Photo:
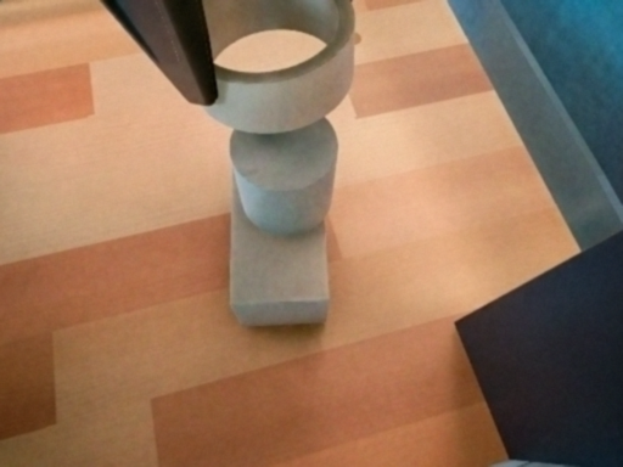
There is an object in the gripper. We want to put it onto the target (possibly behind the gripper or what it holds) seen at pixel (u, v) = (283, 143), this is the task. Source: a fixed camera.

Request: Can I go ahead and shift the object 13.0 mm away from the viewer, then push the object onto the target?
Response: No. That move goes the wrong way. Tilt the object's top 4° to the right and 6° toward the viewer, pivoting on its leading end. Move the object 13.0 mm toward the viewer. Then guide it straight on.
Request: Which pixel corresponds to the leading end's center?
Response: [273, 73]
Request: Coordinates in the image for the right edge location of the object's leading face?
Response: [353, 64]
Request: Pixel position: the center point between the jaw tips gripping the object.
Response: [275, 53]
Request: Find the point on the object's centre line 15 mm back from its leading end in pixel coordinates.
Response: [264, 19]
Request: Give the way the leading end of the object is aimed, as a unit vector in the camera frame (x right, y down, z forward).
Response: [0.06, 0.49, 0.87]
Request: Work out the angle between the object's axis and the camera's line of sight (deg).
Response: 49°
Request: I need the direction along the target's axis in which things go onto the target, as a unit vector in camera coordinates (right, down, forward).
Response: [-0.02, 0.41, 0.91]
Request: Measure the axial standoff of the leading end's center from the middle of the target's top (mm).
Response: 12.0 mm
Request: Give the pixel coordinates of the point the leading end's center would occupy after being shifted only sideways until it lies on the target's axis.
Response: [282, 114]
